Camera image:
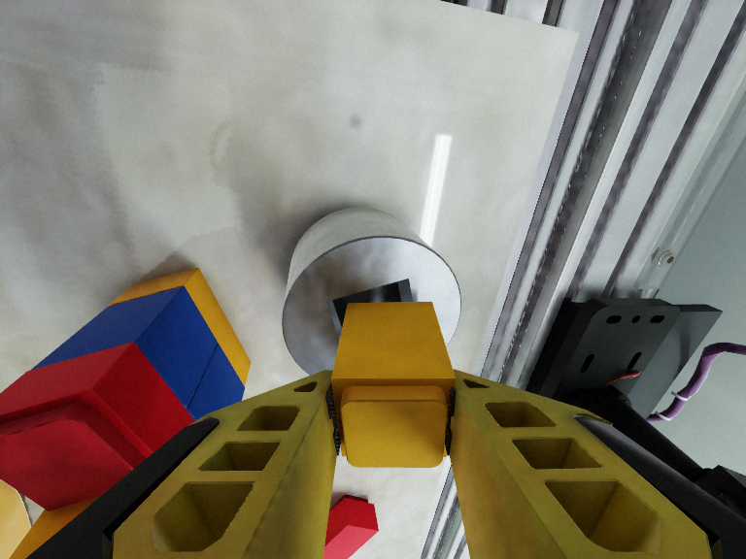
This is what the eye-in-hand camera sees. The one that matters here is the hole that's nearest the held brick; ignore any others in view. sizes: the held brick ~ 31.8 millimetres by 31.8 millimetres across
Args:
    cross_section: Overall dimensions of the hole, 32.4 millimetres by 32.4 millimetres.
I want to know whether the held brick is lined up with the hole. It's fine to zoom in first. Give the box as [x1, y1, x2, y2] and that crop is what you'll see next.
[280, 230, 550, 500]
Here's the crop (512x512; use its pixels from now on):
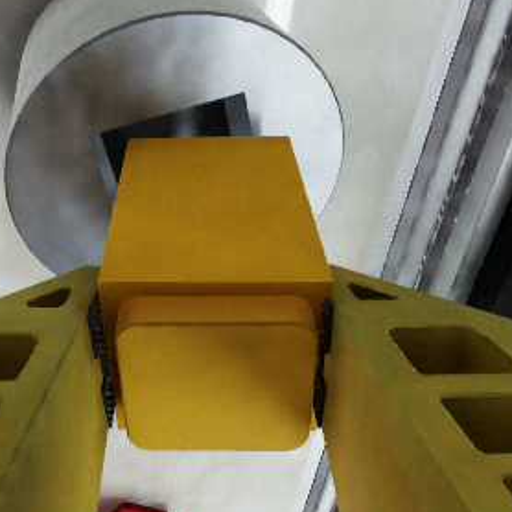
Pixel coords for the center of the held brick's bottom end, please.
(209, 202)
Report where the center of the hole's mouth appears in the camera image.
(183, 177)
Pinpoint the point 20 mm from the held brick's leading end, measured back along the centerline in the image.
(212, 272)
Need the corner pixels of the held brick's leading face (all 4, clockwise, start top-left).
(128, 138), (289, 134), (282, 259), (139, 261)
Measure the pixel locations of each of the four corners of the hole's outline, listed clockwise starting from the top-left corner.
(88, 135), (244, 91), (266, 213), (129, 255)
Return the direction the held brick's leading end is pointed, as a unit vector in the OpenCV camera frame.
[0.03, -0.44, 0.90]
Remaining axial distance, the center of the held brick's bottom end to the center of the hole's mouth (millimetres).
4.6 mm
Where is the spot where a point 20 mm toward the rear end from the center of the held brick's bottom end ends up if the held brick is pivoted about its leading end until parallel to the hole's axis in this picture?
(236, 270)
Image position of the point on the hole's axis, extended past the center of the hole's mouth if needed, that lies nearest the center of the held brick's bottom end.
(188, 190)
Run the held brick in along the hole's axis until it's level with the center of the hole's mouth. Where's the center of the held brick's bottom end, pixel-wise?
(204, 189)
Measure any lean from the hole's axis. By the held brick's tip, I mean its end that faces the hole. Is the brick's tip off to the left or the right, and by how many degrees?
The right, 12°
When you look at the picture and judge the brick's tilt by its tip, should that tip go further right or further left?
The tip should go further left.
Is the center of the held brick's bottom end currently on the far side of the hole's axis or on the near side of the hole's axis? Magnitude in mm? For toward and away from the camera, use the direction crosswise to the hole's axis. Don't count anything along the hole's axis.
4.9 mm to the far side
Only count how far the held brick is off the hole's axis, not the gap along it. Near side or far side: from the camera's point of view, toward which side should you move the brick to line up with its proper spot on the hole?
Near side
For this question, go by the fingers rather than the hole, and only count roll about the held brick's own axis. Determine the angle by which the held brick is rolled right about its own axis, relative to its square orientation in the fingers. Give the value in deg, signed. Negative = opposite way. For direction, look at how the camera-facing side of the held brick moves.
0
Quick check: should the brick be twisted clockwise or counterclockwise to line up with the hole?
counterclockwise
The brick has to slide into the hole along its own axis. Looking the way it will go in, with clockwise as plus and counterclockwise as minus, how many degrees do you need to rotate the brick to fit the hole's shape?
-10°
